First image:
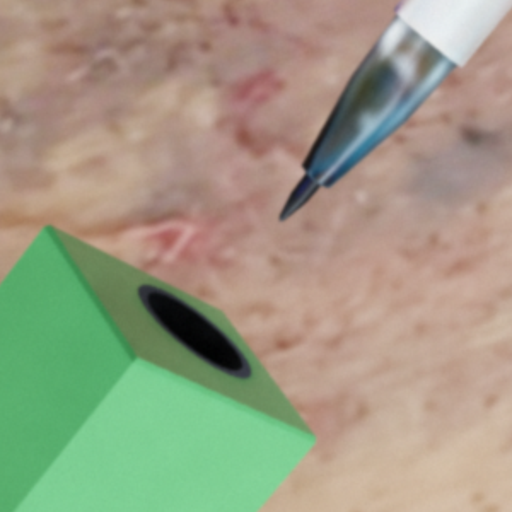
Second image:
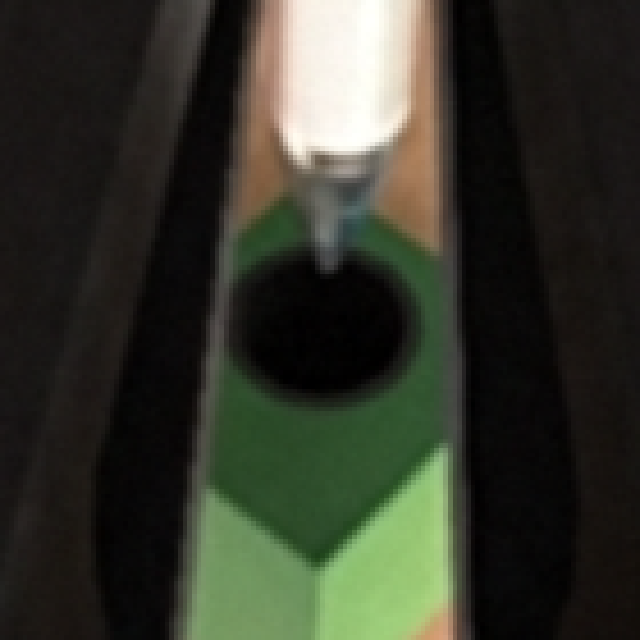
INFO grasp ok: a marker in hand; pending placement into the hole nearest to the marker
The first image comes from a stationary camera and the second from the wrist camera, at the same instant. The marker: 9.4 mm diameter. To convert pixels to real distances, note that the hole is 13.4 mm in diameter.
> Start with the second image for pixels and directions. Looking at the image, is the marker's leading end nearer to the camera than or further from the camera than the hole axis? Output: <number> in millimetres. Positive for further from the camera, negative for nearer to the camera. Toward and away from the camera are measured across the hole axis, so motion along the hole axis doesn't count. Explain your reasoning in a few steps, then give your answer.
The second image: leading end at [328, 269], hole at [322, 324]
The first image: leading end at [279, 221], hole at [195, 331]
Let g be the gap along the axis, d the offset away from the second image's camera, and s the offset to the right in the second image
s ≈ 0.2 mm
In the second image it looks 4.3 mm out along the axis: 0.45 g + 0.89 d = 4.3
In the first image it looks 15.0 mm out along the axis: 0.97 g + 0.25 d - 0.04 s = 15.0
Solving: g = 16.4 mm, d = -3.4 mm
Answer: -3.4
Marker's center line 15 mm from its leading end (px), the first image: [366, 113]
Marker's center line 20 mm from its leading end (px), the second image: [335, 133]
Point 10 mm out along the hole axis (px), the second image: [325, 269]
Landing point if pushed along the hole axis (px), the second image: [323, 360]
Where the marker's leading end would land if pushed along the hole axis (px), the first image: [188, 335]
